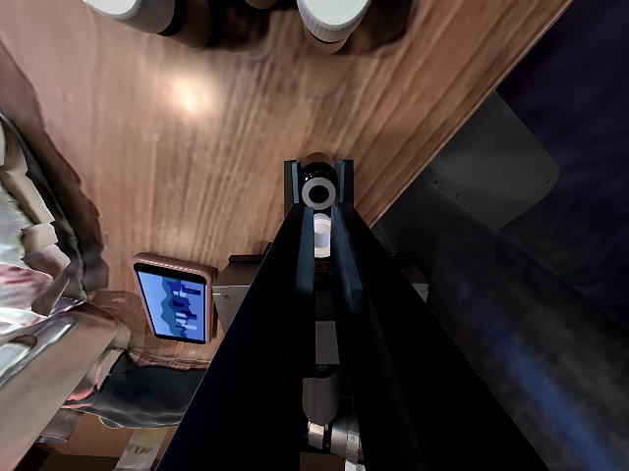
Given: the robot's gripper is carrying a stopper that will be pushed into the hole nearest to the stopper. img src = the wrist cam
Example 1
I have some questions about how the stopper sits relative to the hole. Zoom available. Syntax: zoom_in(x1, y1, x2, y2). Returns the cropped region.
zoom_in(270, 160, 370, 260)
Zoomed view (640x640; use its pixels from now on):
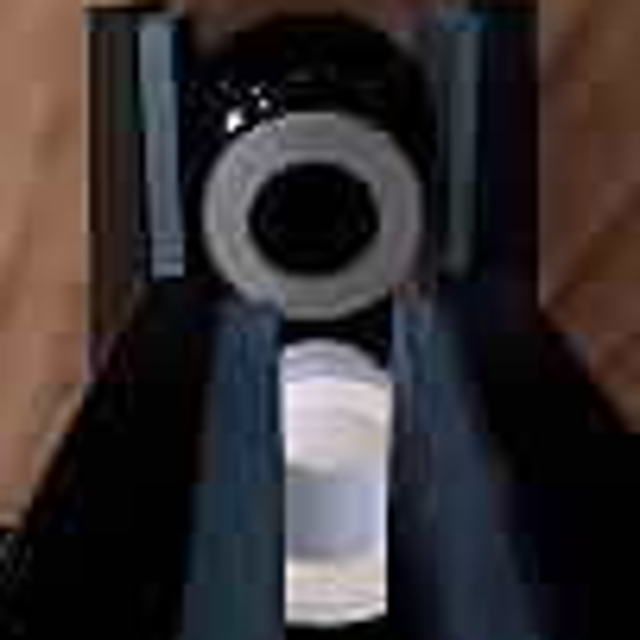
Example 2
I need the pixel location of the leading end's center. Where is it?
(318, 408)
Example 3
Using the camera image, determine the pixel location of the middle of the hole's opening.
(314, 224)
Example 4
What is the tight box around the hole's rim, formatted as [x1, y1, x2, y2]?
[250, 163, 378, 282]
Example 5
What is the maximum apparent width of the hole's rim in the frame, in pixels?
128 px
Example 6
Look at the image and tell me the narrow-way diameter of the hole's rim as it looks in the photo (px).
118 px
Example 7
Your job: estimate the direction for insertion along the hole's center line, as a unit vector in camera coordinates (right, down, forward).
[0.00, -0.59, 0.81]
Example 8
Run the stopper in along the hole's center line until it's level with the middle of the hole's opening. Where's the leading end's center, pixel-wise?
(310, 223)
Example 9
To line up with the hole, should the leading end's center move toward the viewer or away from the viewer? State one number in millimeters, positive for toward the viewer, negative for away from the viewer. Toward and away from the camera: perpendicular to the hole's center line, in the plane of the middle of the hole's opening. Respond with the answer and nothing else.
-0.1
